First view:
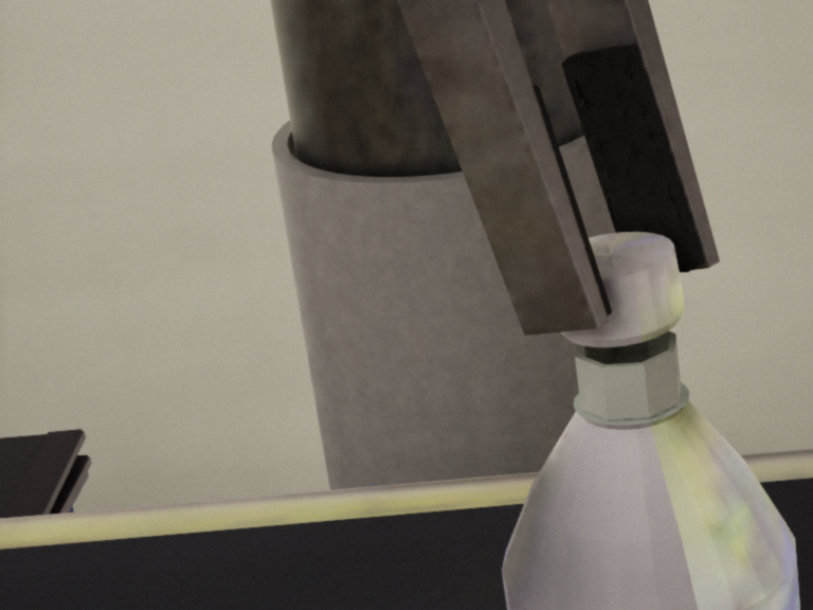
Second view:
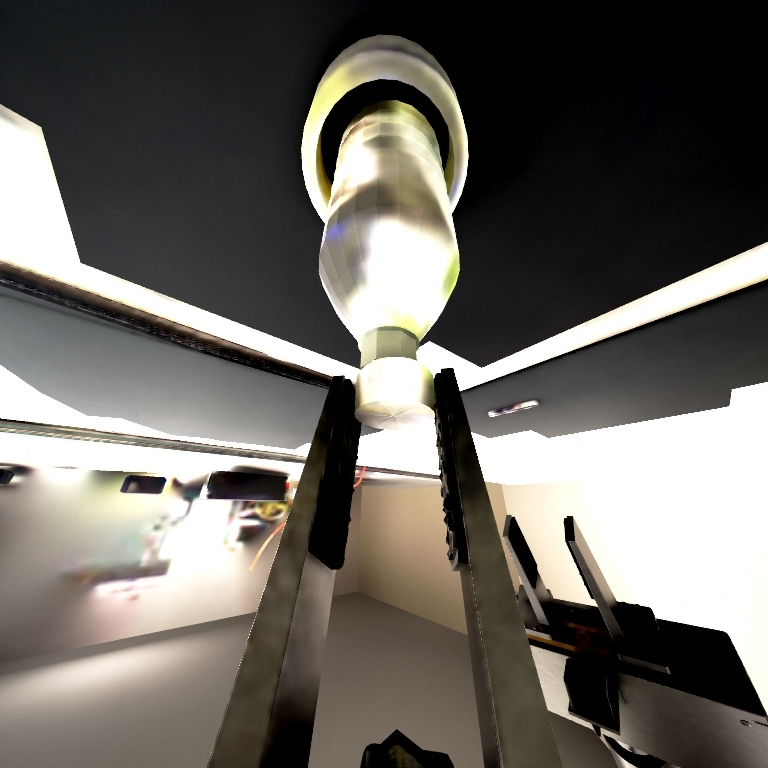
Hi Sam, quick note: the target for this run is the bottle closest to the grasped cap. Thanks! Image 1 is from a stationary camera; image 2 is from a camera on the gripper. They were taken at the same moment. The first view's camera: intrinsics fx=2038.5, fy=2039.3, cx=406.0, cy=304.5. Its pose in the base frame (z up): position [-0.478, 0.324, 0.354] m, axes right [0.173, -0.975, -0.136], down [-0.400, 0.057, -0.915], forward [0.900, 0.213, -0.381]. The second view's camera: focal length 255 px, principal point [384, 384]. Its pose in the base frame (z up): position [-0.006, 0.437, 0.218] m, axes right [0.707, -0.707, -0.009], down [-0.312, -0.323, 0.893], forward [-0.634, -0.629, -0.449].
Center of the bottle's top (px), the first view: [625, 344]
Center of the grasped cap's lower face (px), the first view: [621, 323]
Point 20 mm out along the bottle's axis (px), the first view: [616, 261]
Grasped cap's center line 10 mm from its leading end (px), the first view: [614, 281]
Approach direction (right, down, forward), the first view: [0.14, 0.91, 0.38]
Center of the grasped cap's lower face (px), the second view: [395, 376]
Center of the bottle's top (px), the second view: [389, 373]
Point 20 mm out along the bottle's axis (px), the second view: [389, 421]
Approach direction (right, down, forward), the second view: [0.01, -0.89, 0.45]
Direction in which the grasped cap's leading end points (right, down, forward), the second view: [0.03, -0.87, 0.49]
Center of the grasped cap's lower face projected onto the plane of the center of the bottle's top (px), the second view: [394, 368]
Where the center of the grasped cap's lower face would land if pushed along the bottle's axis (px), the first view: [622, 337]
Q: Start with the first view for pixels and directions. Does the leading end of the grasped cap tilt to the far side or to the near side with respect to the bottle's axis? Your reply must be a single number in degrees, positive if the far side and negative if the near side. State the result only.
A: -1
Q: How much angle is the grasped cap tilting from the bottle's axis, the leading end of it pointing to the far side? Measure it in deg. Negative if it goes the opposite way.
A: -1
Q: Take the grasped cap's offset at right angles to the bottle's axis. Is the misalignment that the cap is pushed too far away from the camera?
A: Yes
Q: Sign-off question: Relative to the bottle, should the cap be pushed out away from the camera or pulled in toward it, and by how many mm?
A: In toward the camera, 4.1 mm
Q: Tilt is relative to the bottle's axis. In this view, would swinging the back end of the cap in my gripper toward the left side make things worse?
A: Yes
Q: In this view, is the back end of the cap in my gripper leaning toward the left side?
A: Yes
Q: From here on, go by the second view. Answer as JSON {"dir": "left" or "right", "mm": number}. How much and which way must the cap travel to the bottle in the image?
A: {"dir": "left", "mm": 2.3}
